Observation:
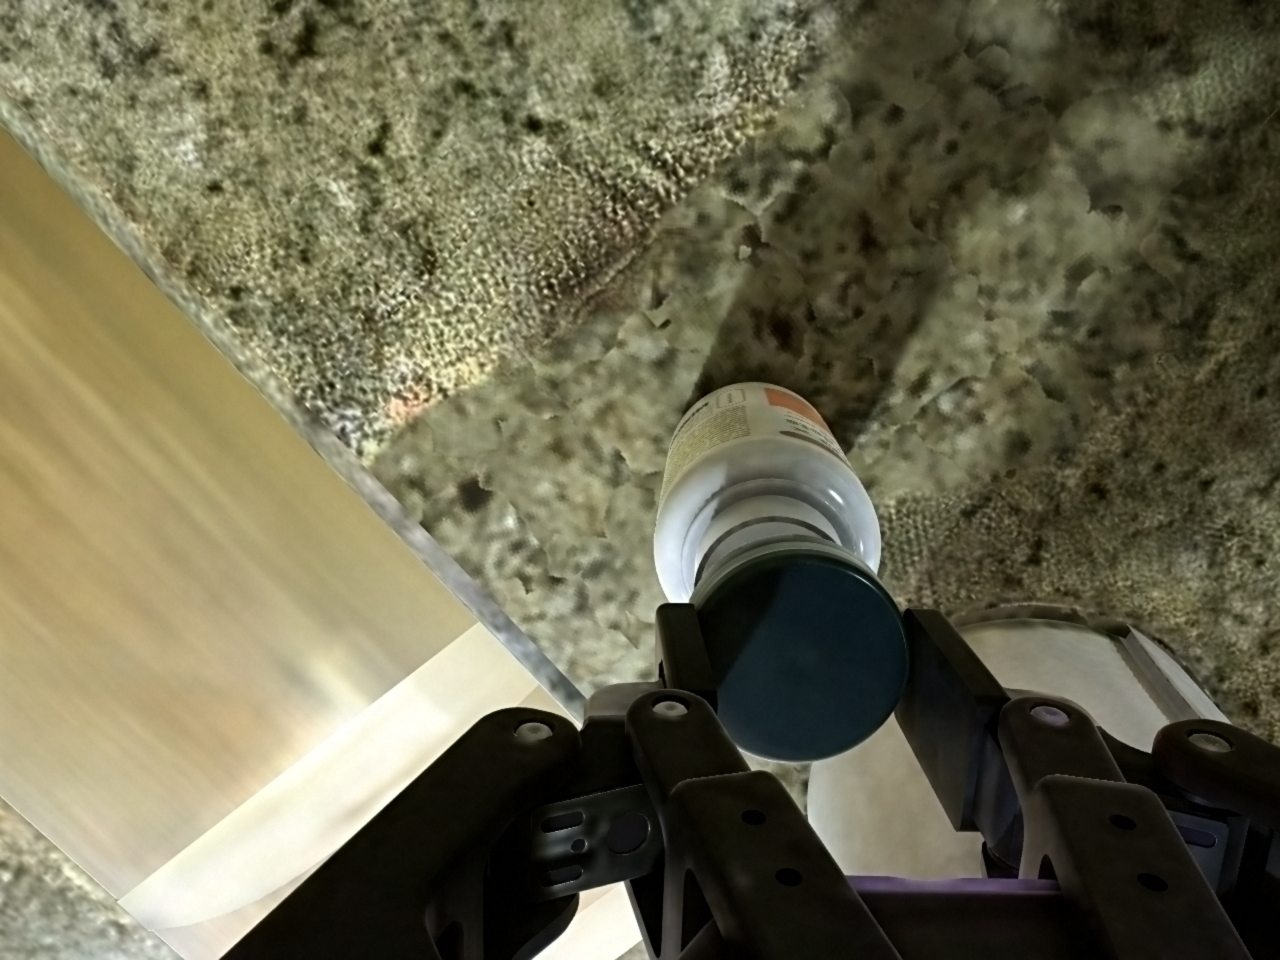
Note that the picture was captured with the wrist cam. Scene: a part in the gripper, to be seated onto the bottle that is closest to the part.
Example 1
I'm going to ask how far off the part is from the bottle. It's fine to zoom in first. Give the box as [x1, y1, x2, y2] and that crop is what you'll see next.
[620, 440, 990, 810]
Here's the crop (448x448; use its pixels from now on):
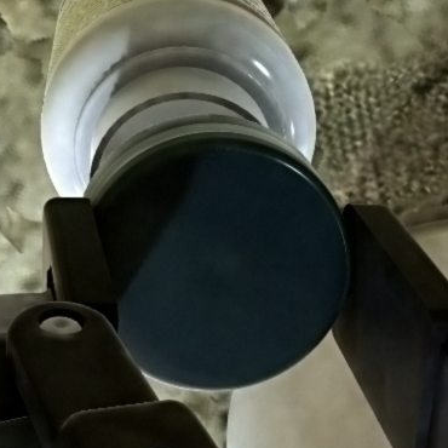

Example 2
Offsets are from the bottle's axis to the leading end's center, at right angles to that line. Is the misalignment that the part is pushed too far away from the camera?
Yes

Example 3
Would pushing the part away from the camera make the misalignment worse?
Yes

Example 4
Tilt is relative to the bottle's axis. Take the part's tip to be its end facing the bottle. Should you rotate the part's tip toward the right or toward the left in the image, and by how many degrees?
Toward the right, 3.9°

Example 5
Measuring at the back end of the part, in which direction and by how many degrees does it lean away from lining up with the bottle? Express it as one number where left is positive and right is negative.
-3.9°

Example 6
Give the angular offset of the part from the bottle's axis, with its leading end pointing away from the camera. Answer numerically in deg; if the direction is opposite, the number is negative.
1.6

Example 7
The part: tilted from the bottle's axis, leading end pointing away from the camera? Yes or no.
Yes
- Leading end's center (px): (202, 235)
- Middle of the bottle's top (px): (186, 183)
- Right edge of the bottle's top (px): (283, 167)
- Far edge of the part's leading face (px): (224, 349)
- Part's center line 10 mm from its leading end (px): (212, 262)
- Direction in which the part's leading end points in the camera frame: [0.01, -0.23, 0.97]
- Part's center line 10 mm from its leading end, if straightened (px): (208, 264)
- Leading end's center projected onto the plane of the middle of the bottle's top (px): (198, 212)
